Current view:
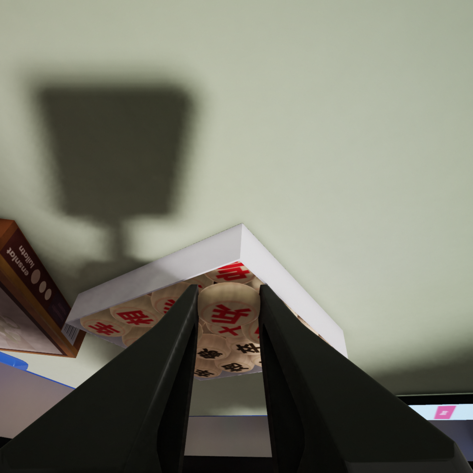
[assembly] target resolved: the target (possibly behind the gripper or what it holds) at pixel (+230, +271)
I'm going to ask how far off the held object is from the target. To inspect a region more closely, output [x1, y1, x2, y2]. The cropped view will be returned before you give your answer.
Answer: [180, 220, 290, 330]
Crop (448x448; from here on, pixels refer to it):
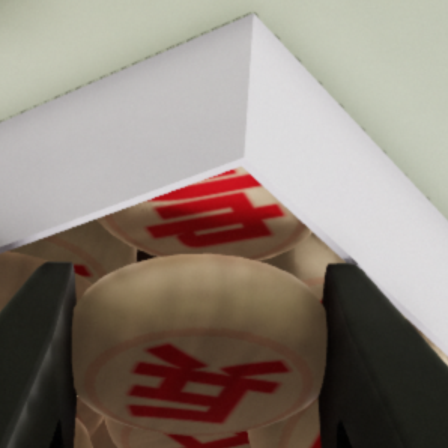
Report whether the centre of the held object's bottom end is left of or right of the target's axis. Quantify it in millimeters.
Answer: Right, 0.4 mm
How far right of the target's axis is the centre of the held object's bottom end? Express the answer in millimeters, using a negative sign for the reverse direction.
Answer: 0.4
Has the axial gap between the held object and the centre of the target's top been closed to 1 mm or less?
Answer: No
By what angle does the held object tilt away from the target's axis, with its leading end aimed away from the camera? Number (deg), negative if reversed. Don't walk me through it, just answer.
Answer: 1
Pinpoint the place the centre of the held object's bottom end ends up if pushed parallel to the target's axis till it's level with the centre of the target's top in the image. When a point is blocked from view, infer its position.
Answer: (206, 232)
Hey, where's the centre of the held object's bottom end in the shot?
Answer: (199, 313)
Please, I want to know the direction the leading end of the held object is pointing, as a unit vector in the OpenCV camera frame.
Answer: [-0.02, -0.74, 0.67]
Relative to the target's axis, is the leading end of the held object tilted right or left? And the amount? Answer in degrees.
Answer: Left, 4°
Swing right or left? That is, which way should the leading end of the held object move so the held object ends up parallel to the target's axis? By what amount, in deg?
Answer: Right, 4°
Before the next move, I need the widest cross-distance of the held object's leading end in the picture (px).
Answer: 251 px
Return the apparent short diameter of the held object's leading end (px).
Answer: 129 px
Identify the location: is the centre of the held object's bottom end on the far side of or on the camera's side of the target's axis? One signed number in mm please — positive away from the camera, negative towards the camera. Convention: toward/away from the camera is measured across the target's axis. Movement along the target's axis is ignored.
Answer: 4.3
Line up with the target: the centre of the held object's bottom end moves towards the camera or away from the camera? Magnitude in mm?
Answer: Towards, 4.3 mm
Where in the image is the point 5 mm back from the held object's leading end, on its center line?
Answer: (198, 358)
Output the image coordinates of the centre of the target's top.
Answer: (204, 208)
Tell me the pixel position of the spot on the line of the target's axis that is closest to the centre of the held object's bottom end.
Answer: (196, 290)
